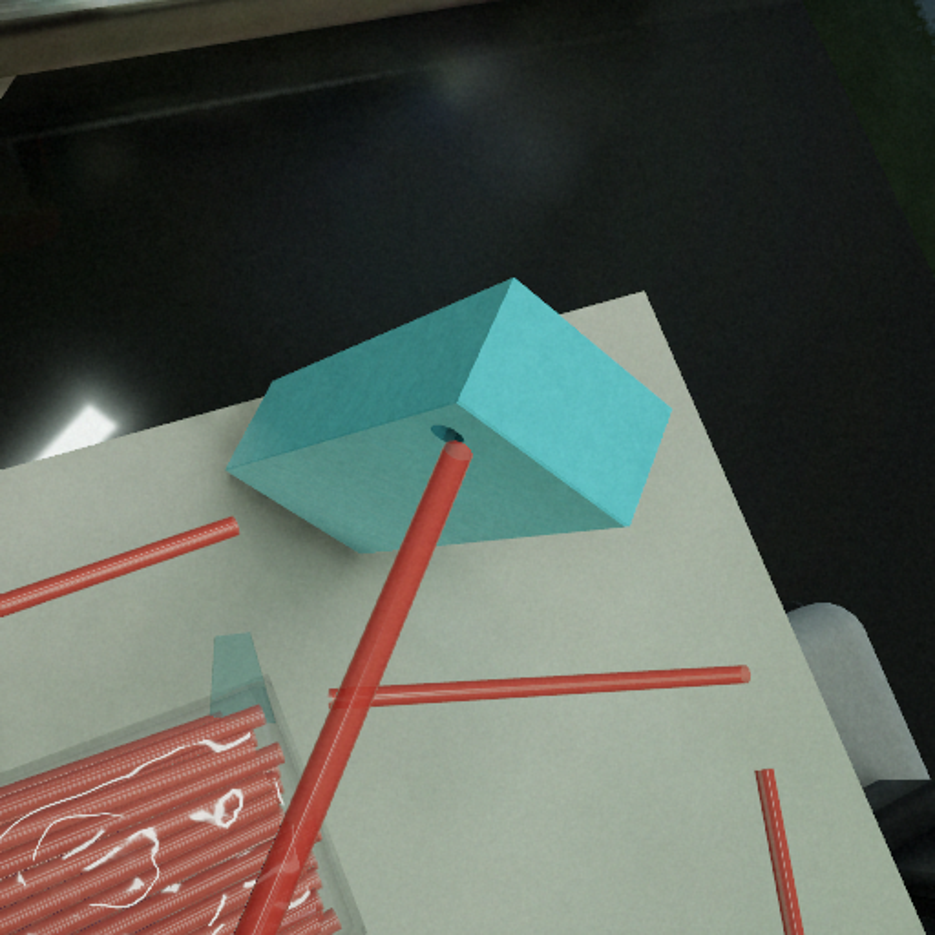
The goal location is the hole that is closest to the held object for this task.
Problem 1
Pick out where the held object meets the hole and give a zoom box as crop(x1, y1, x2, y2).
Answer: crop(310, 370, 580, 640)
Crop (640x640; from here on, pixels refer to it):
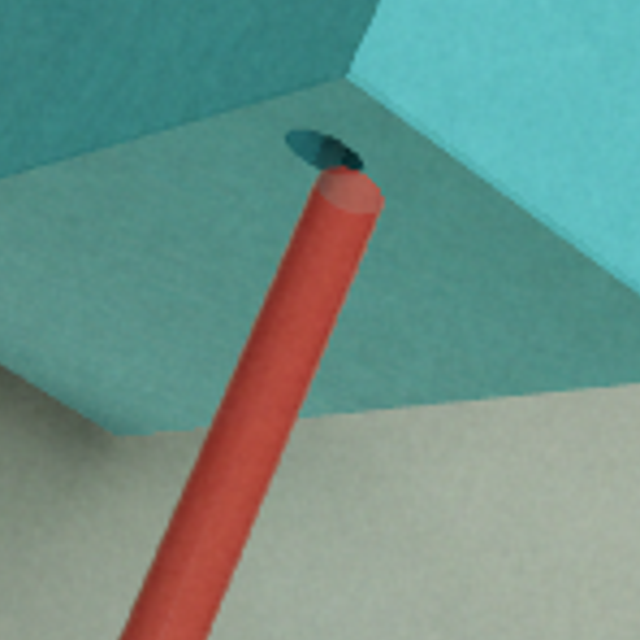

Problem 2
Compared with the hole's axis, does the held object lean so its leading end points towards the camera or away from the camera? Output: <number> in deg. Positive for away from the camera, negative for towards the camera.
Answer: 11

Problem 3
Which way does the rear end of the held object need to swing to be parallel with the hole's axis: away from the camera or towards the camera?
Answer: away

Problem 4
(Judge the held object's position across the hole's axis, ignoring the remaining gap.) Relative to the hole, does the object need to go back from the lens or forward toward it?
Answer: Back from the lens, 9.4 mm.

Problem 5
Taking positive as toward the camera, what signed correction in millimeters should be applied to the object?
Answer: -9.4 mm

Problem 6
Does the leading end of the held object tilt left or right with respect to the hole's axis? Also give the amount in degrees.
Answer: 1° left

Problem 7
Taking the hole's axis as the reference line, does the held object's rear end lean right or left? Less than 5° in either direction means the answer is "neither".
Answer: neither
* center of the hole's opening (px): (324, 152)
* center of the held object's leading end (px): (349, 190)
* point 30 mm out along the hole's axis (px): (172, 489)
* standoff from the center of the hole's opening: 6.0 mm
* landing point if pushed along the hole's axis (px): (379, 124)
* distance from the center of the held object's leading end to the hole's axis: 9.8 mm
